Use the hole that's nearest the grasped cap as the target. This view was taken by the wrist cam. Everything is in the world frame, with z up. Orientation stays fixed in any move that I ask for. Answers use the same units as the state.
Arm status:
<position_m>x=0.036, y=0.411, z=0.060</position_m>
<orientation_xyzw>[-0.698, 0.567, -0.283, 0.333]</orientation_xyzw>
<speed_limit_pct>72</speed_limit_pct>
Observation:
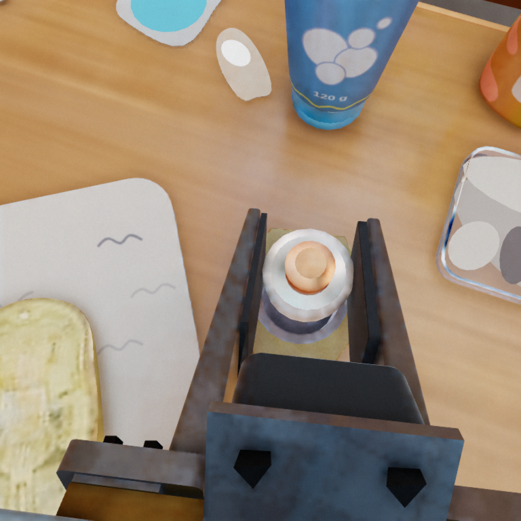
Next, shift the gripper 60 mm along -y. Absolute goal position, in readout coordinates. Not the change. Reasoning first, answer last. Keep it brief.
Now at x=0.036, y=0.411, z=0.060
Move by x=0.000, y=-0.060, z=0.000
x: 0.036 + 0.000 = 0.036
y: 0.411 - 0.060 = 0.351
z: 0.060 + 0.000 = 0.060
Answer: x=0.036, y=0.351, z=0.060
